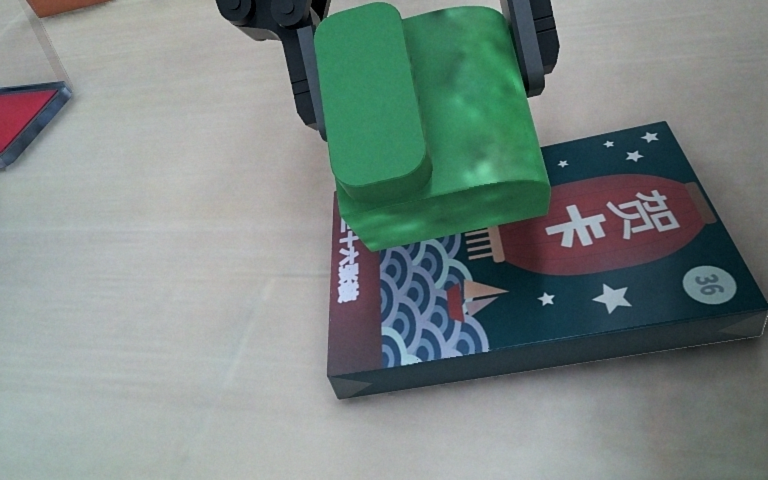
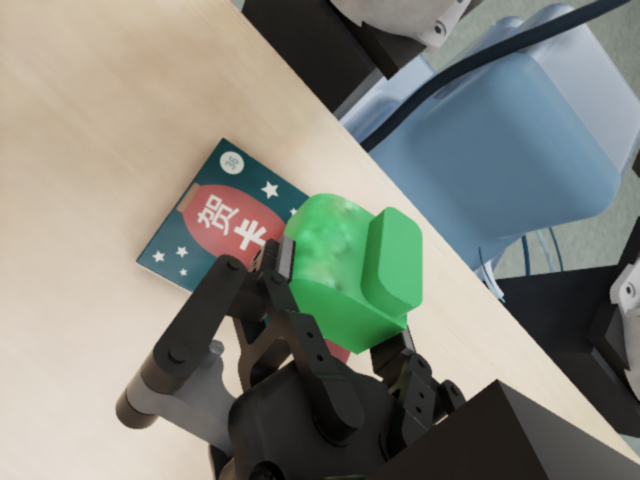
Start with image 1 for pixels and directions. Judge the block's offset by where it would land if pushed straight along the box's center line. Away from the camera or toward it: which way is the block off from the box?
away
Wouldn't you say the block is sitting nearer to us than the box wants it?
No
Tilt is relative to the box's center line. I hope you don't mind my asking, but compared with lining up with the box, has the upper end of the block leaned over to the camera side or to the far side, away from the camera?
Camera side
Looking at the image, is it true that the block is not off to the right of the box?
Yes
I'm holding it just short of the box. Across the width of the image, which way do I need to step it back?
To the right.
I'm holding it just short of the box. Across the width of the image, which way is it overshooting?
To the left.
